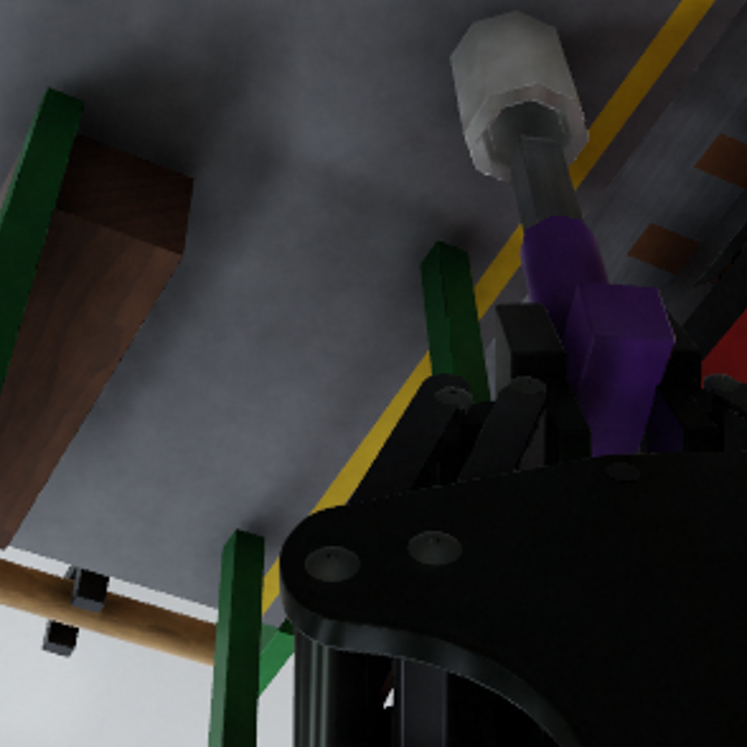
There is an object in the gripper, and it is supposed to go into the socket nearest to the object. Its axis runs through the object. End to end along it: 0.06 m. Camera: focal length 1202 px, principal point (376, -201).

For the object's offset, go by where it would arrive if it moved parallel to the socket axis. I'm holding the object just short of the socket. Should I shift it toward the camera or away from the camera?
I should shift it toward the camera.

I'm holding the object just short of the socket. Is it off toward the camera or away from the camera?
It's off away from the camera.

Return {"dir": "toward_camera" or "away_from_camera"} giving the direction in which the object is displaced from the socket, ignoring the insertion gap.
{"dir": "away_from_camera"}

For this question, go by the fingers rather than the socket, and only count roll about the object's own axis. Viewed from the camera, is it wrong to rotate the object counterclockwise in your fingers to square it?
No
